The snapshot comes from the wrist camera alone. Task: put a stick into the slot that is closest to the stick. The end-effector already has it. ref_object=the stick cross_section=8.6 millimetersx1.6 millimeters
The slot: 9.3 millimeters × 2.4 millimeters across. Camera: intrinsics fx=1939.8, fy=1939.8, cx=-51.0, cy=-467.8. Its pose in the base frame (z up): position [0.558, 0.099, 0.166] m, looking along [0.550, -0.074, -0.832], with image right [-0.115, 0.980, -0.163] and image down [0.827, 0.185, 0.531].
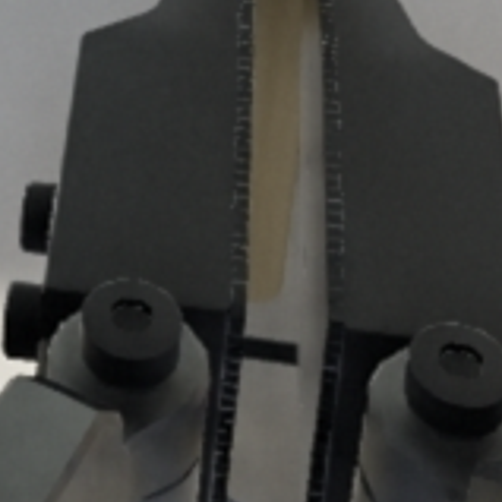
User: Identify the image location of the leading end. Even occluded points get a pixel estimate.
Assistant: (238, 293)
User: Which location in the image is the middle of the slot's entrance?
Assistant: (279, 352)
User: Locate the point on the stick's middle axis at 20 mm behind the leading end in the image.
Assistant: (253, 152)
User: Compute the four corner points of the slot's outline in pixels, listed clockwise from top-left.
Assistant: (235, 335), (323, 348), (323, 368), (234, 355)
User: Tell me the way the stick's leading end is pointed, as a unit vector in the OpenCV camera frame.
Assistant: [-0.01, 0.89, 0.46]
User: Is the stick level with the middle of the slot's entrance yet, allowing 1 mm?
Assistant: no
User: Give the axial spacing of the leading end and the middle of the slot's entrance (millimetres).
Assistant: 7.7 mm
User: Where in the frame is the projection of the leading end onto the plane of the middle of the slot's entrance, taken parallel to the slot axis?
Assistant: (232, 339)
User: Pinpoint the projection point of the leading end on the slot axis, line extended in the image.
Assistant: (285, 306)
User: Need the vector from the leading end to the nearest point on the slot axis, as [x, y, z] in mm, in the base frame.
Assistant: [-0.6, 4.9, 0.7]
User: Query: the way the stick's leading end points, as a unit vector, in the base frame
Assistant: [0.99, 0.12, 0.09]
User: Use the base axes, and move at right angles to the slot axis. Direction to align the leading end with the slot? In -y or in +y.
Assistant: +y
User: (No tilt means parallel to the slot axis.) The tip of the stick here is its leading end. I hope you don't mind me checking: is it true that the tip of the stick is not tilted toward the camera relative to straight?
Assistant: No
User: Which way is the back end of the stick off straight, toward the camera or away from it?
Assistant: Away from the camera, by 4.9°.
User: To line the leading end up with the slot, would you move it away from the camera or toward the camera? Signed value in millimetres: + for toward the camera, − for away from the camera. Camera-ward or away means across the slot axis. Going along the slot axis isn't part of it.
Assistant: 0.3
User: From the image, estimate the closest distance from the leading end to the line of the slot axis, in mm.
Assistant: 5.0 mm
